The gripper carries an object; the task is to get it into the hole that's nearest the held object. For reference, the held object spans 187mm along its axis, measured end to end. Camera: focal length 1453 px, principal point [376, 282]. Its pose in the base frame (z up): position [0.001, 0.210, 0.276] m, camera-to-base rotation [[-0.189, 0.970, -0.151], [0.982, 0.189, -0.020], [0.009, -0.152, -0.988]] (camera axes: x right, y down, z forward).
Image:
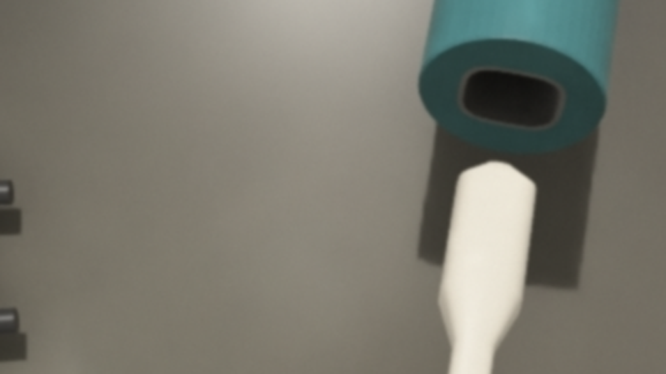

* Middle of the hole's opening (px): [510, 99]
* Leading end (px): [498, 170]
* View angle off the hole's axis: 53.1 degrees
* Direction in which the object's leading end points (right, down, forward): [0.16, -0.84, 0.52]
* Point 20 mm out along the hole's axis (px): [494, 200]
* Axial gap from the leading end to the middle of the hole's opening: 17.7 mm
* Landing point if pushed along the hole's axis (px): [513, 79]

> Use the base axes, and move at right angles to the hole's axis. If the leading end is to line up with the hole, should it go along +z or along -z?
-z

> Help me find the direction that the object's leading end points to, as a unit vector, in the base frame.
[-0.92, -0.01, -0.39]

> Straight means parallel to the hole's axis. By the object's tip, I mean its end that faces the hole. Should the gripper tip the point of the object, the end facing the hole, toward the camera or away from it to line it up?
Toward the camera

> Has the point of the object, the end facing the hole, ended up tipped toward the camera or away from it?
Away from it

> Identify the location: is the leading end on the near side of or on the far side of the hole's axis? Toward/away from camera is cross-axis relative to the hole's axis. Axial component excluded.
Near side

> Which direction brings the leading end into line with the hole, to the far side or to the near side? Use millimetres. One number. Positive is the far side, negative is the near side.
5.2

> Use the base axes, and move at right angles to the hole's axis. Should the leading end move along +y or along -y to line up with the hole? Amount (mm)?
+y, 0.4 mm

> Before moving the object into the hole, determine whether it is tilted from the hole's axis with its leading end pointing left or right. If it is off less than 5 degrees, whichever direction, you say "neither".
neither

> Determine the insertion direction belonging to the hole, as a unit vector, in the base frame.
[-0.94, 0.00, -0.35]

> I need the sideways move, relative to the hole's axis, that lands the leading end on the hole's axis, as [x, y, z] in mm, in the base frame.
[1.8, 0.4, -4.8]
